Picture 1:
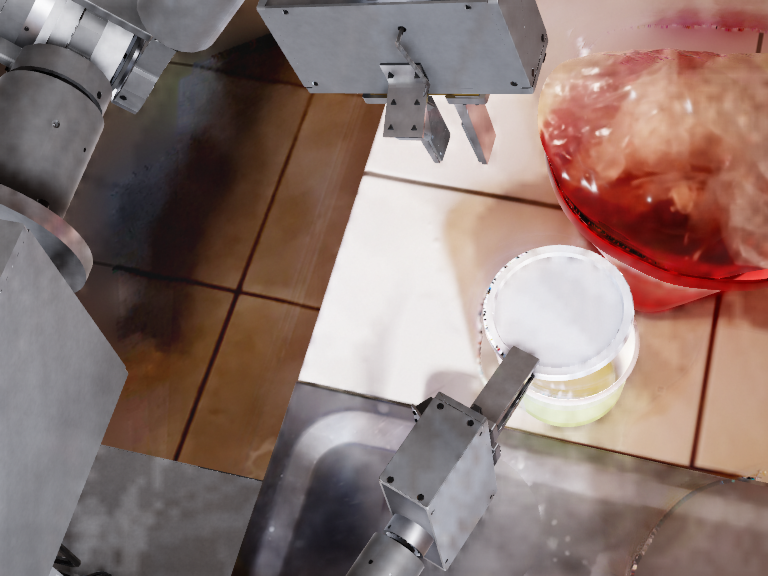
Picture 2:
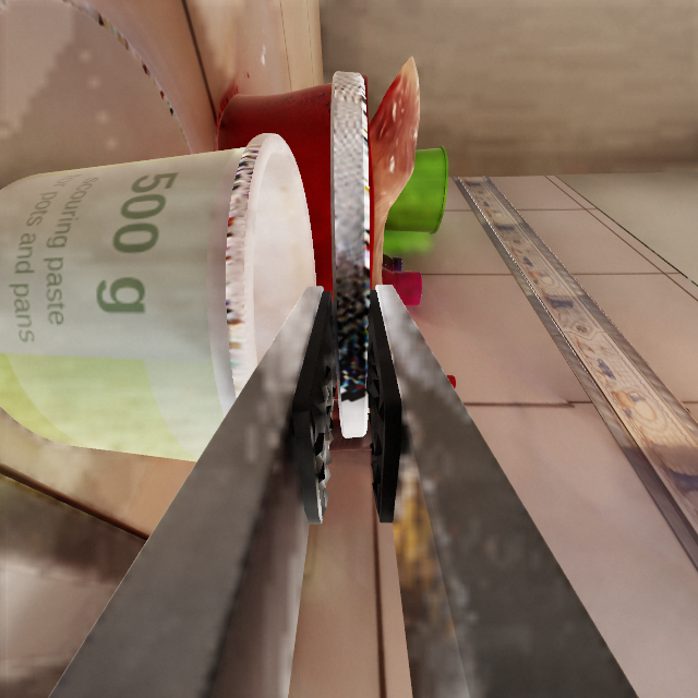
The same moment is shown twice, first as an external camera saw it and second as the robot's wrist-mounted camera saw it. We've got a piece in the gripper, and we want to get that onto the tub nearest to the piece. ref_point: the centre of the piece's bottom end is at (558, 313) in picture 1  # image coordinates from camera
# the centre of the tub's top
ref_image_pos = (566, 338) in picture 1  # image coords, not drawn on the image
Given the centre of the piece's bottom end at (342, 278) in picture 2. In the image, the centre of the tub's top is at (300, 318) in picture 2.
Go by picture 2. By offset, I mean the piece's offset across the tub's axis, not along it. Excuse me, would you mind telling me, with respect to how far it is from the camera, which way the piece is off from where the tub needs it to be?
Too far from the camera
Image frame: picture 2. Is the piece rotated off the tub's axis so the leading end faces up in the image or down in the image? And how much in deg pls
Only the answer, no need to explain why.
Down, 1°
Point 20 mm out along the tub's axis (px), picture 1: (566, 327)
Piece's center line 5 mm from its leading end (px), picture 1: (558, 310)
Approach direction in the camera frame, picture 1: [0.12, 0.48, 0.87]
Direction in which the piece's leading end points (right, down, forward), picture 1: [0.13, 0.49, 0.86]
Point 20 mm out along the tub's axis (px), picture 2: (349, 318)
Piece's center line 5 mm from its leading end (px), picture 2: (354, 278)
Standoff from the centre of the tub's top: 17.2 mm
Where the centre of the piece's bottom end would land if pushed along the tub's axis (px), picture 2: (301, 279)
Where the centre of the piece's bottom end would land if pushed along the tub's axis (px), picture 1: (558, 322)
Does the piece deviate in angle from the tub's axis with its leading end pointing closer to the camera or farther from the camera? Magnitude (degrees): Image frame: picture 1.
Closer, 1°
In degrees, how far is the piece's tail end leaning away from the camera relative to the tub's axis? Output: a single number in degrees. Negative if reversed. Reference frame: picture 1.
1
